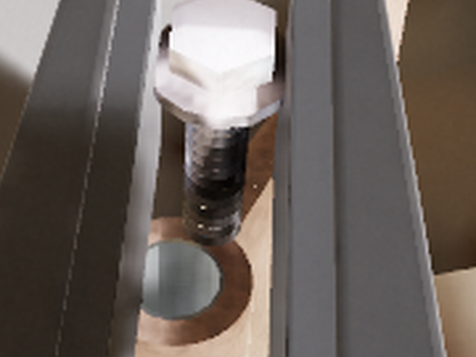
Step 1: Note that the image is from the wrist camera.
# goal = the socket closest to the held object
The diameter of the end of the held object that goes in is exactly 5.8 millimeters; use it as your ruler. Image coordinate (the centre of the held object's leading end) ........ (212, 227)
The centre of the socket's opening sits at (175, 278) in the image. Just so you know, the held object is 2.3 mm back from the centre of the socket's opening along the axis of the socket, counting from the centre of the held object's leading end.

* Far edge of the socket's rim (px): (176, 242)
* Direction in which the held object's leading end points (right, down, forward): [-0.03, 0.68, 0.73]
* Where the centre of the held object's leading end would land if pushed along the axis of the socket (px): (211, 242)
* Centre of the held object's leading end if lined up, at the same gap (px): (175, 264)

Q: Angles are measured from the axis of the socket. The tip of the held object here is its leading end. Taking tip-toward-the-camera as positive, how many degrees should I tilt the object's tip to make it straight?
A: 3 degrees

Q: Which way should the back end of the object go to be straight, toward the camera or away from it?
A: Away from the camera, by 3°.

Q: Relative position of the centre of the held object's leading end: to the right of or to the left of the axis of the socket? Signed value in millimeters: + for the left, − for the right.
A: -3

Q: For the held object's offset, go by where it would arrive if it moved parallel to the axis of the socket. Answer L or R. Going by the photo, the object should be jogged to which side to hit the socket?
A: L

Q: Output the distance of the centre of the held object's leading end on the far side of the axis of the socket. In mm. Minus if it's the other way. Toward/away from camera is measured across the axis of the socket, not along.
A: 5
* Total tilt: 3°
